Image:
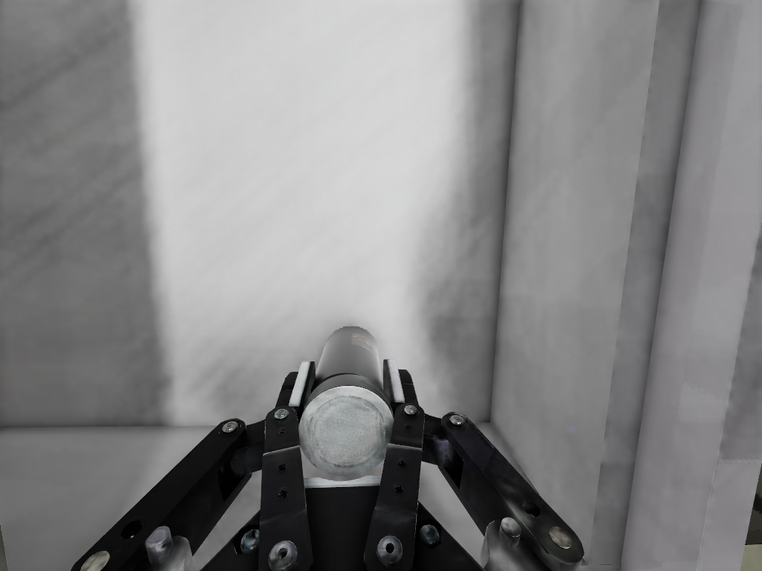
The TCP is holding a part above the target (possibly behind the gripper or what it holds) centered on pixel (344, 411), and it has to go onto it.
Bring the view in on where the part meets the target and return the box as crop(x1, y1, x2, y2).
crop(220, 320, 400, 500)
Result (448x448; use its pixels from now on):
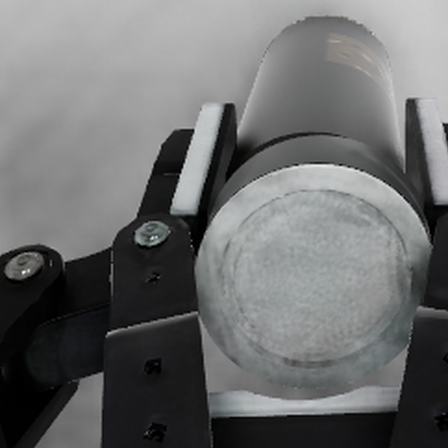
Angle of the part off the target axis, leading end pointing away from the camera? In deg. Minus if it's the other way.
1
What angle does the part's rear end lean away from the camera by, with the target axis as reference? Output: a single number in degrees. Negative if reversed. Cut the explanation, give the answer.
-1
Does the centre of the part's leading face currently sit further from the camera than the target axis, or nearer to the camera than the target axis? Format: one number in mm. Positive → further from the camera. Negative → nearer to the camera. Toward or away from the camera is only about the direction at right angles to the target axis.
-4.8
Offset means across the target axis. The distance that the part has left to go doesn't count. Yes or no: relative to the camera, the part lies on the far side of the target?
No
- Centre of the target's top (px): (310, 227)
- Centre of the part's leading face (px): (318, 240)
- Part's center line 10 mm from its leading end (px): (315, 270)
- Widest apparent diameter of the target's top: 202 px
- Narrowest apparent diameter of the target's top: 183 px
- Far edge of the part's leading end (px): (307, 342)
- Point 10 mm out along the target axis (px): (307, 254)
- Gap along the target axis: 12.7 mm
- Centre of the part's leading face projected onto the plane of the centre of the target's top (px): (321, 205)
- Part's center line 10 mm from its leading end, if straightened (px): (315, 271)
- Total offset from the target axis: 5.1 mm
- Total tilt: 1°
